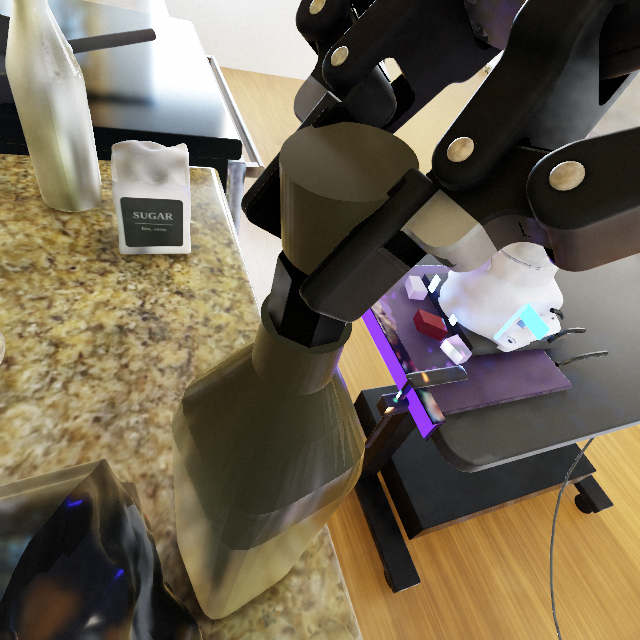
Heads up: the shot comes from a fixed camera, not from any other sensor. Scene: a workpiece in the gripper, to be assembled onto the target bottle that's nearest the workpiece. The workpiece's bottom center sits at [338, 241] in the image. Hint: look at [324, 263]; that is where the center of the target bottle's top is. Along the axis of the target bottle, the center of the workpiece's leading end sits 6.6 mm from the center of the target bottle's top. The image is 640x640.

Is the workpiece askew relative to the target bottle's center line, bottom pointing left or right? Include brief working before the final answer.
Bottom at [338, 241]
20 mm back along its center line: [347, 178]
If it were straight, that would be at [360, 175]
The difference has a component of 11.9 px left
At about 4.14 px/mm, that's 11.9 / 4.14 = 2.9 mm
Its upper end leans asin(2.9 / 20) = 8° that way, so its bottom points right
Answer: Right
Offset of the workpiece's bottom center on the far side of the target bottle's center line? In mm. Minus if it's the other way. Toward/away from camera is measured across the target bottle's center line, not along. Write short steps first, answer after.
Bottom at [338, 241], target bottle at [324, 263]
Gap along the axis ≈ 6.6 mm
Pushed straight on, it lands at [332, 259]
Its miss has a component of 5.8 px away from the camera
Scale that way ≈ 2.08 px/mm
Offset = 5.8 / 2.08 = 2.8 mm
Answer: +2.8
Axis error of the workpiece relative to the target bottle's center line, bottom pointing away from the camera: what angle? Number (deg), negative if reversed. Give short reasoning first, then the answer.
If it were straight, the workpiece would be seen about 57° from end-on
It's seen about 48° from end-on
Its upper end leans 57 - 48 = 9° towards the camera, so its bottom points away from the camera
Answer: +9
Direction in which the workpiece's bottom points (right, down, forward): [-0.06, 0.59, 0.80]
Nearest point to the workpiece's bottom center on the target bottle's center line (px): [330, 244]
